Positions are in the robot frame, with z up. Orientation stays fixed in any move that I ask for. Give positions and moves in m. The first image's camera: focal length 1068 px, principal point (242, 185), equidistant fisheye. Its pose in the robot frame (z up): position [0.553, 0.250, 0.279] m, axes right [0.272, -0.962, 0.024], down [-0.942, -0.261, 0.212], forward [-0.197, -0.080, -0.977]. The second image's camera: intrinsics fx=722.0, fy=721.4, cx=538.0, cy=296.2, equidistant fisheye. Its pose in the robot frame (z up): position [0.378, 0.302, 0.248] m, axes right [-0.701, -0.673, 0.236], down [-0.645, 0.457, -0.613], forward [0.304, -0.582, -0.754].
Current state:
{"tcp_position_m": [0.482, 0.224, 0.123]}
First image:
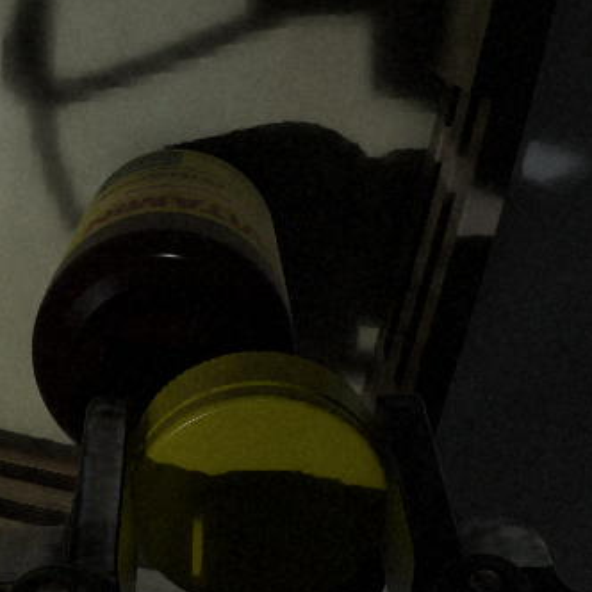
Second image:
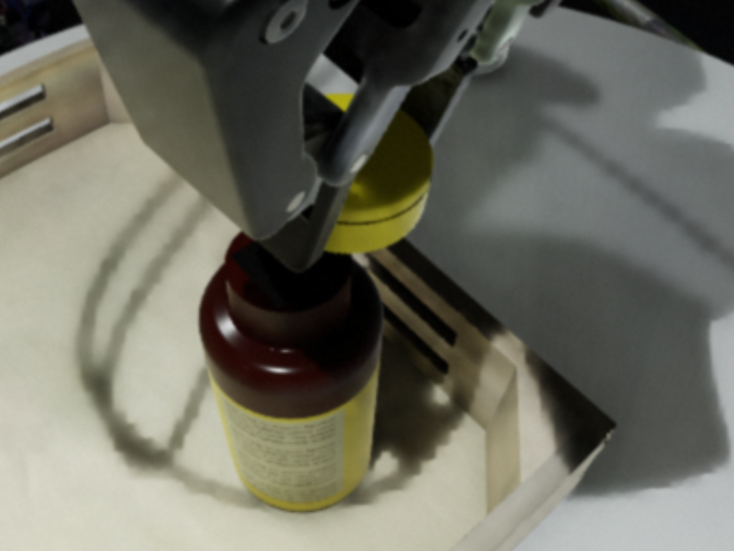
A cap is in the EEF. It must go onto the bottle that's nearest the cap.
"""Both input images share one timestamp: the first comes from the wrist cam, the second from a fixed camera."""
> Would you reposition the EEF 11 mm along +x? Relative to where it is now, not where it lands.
[0.011, 0.000, 0.000]

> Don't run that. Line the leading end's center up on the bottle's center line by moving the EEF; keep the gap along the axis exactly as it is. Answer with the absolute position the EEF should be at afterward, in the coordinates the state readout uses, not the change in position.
[0.481, 0.241, 0.123]
